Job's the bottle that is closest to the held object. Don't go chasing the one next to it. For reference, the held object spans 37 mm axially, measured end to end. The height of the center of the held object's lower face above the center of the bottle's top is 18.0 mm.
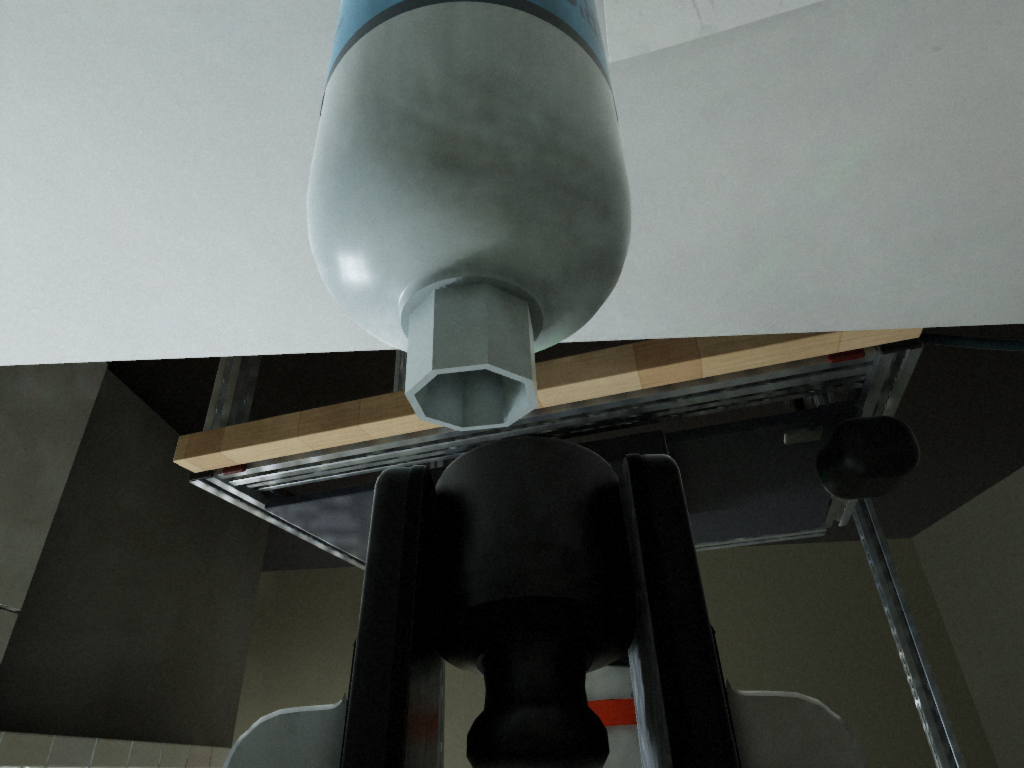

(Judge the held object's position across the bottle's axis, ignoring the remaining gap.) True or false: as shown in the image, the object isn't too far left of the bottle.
True
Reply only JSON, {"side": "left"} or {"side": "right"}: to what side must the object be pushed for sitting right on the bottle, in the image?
{"side": "left"}
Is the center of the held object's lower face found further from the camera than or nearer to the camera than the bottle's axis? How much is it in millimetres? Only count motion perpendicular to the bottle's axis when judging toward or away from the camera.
nearer, 3.1 mm
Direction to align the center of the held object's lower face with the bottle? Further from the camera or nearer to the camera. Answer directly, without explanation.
further
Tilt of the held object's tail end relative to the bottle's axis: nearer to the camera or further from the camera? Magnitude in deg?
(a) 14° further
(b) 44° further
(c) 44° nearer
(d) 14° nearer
d
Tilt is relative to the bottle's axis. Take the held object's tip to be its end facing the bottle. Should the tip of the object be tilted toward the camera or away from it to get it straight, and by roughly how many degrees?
Toward the camera, 14°
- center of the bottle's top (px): [473, 400]
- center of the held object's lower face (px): [527, 493]
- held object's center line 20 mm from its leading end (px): [532, 624]
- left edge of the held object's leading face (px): [434, 494]
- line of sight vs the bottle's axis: 60°
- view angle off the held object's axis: 54°
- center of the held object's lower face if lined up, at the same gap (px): [473, 503]
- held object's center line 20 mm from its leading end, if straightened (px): [535, 636]
